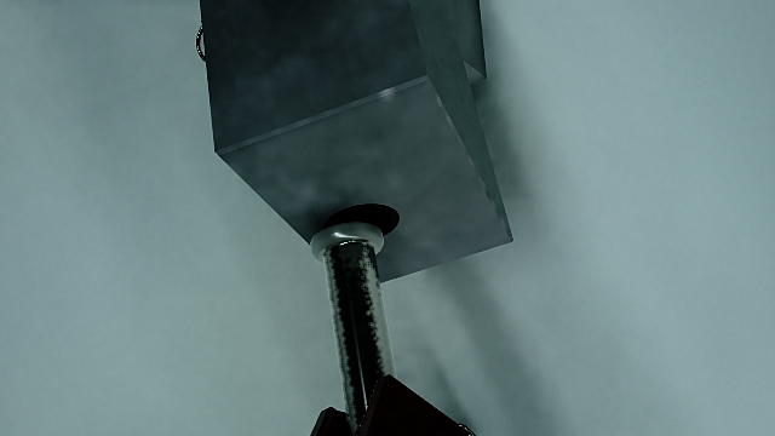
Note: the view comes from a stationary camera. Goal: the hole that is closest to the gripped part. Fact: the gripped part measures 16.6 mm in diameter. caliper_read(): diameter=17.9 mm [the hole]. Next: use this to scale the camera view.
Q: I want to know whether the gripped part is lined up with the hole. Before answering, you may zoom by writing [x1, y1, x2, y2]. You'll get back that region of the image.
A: [180, 166, 450, 436]
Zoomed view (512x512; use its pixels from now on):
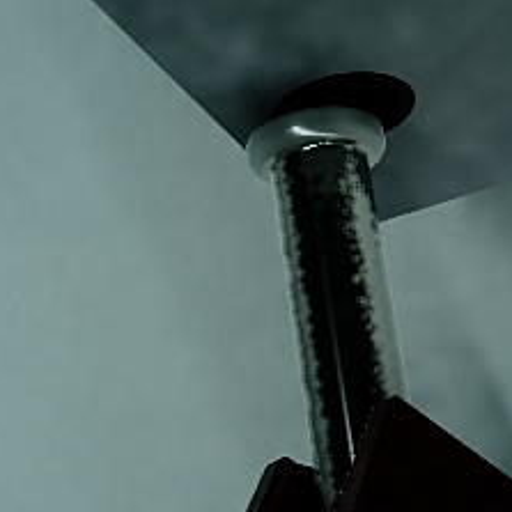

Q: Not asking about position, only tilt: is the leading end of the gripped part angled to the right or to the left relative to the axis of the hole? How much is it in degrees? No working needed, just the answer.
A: 1° right

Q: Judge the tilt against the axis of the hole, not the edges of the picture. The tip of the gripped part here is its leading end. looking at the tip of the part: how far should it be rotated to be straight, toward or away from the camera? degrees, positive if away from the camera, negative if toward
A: +3°

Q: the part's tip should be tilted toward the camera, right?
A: no

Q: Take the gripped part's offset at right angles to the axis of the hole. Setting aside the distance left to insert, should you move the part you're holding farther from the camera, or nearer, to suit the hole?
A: Farther

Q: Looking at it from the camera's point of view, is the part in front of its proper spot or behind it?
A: front

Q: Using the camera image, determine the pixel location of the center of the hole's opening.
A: (343, 110)

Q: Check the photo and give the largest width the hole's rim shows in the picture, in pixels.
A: 147

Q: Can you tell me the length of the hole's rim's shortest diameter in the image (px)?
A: 71

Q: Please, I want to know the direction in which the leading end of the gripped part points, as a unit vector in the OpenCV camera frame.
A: [-0.16, -0.89, 0.43]

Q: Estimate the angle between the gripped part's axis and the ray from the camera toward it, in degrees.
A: 65

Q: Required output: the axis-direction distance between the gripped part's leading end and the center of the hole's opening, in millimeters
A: 3.0

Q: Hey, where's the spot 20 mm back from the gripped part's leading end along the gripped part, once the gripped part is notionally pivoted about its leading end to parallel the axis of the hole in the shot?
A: (340, 285)
